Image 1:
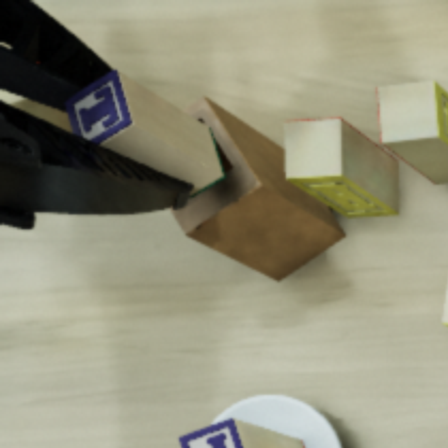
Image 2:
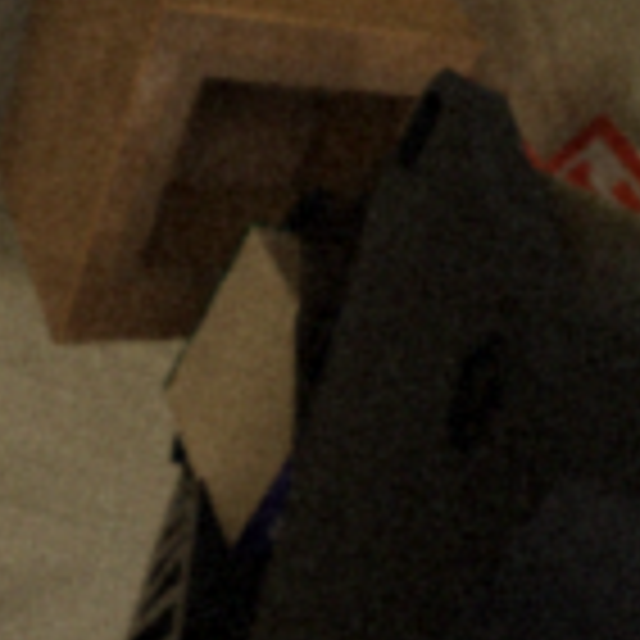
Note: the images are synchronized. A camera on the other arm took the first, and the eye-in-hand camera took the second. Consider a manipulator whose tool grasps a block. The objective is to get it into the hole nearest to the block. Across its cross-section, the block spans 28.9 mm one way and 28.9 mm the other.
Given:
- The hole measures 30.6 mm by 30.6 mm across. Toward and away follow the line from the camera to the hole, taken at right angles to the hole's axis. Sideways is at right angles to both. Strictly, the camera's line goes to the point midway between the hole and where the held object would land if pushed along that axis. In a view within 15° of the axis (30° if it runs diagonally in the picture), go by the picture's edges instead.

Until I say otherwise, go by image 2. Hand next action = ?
Tilt the block's tail end 7° further from the camera, pivoting on its leading end. Roll it 10° anticlockwise, as seen from its tail end. Move the block 6 mm to the right and 17 mm nearer to the camera. Then guide it straight in.
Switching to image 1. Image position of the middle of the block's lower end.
(194, 167)
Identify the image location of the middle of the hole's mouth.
(191, 159)
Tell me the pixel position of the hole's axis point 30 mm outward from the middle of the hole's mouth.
(103, 108)
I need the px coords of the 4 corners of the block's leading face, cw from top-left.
(163, 157), (211, 128), (226, 177), (178, 206)
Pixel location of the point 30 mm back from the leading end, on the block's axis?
(97, 111)
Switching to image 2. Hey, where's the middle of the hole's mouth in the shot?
(275, 182)
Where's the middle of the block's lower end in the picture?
(295, 324)
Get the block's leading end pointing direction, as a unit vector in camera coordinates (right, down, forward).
[-0.38, -0.63, 0.68]
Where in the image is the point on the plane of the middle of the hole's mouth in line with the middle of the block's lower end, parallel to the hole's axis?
(272, 276)
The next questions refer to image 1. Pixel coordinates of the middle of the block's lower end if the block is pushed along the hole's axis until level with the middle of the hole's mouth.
(219, 181)
